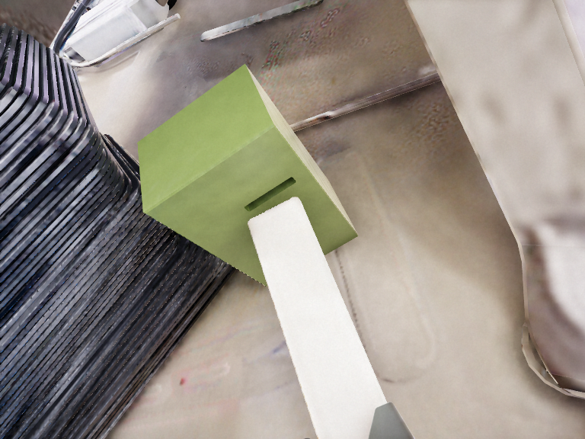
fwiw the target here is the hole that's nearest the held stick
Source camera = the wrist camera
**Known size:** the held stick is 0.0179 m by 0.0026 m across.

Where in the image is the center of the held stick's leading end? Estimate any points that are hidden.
(272, 209)
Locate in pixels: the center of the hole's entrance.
(269, 194)
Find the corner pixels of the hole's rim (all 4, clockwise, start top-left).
(243, 207), (291, 176), (296, 182), (249, 212)
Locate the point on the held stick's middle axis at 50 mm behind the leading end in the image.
(334, 372)
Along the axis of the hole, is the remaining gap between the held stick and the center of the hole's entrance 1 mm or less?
no
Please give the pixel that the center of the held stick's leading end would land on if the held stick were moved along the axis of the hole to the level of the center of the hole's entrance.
(267, 195)
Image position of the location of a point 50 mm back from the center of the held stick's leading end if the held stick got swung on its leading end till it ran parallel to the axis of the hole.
(332, 366)
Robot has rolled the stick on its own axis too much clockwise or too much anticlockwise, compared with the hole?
clockwise
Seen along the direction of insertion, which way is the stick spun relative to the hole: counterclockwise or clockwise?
It's spun clockwise.
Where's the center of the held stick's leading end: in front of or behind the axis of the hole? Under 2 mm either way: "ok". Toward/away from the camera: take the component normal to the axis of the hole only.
ok
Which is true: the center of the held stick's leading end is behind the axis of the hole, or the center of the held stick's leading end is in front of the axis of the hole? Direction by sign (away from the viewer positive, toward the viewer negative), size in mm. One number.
0
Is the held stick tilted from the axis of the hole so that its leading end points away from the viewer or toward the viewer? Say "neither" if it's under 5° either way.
toward
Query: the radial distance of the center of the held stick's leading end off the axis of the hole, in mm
1 mm
